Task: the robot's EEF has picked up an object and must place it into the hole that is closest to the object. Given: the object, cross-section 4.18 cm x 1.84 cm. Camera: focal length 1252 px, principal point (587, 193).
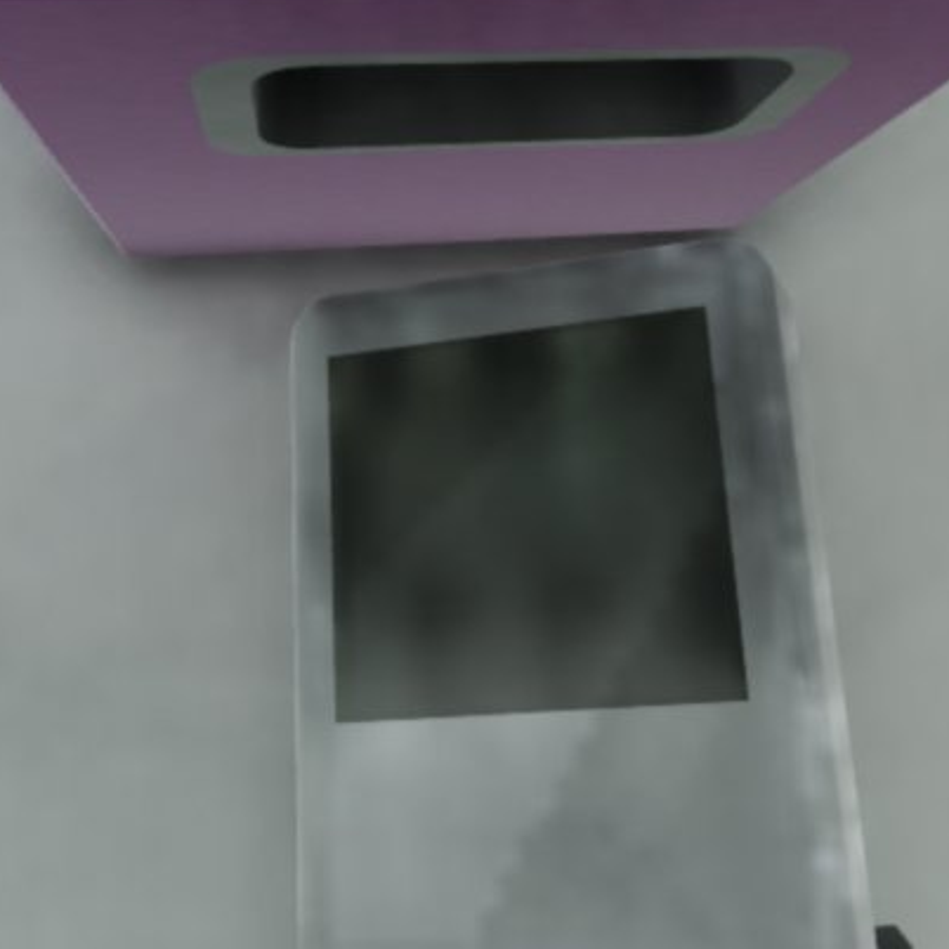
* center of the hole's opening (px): (521, 105)
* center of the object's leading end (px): (540, 280)
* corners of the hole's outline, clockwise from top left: (247, 66), (812, 56), (727, 134), (261, 150)
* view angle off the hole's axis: 73°
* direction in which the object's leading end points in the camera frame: [-0.08, -0.95, 0.29]

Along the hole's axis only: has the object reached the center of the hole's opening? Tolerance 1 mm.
no
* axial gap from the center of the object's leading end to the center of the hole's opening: 16.6 mm
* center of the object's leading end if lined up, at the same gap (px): (537, 284)
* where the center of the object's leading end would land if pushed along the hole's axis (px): (525, 99)

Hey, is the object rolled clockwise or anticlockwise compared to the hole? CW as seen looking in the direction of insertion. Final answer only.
anticlockwise

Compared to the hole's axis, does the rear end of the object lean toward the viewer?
yes

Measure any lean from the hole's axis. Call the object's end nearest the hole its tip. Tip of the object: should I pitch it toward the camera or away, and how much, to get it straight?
Toward, 4°

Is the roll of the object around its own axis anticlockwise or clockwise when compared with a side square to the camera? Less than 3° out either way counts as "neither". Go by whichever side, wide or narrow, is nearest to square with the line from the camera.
anticlockwise

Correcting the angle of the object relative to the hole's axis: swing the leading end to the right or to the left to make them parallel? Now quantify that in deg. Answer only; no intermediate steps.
left, 1°

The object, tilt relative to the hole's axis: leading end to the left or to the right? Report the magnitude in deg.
right, 1°

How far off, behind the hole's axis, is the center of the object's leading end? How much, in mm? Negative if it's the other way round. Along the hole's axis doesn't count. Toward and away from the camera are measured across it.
-1.9

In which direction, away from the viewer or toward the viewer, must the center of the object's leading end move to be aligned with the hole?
away
